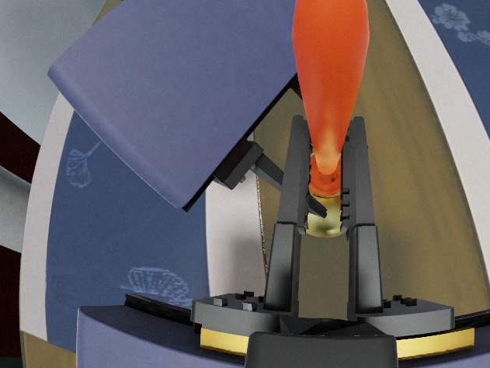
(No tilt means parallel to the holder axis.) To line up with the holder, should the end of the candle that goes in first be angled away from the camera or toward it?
toward
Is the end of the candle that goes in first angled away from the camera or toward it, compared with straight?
away
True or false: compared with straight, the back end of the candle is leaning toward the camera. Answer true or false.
true
